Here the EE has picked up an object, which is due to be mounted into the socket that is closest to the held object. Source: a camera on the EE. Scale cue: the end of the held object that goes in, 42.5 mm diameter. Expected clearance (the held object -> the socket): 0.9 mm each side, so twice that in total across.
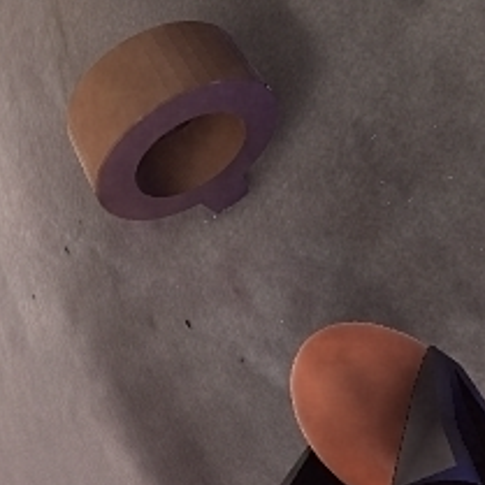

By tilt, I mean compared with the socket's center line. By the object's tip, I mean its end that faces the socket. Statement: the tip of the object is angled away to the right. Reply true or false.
false

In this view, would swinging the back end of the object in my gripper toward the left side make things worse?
No

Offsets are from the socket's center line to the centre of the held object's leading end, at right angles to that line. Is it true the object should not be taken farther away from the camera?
No

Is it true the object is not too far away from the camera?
Yes
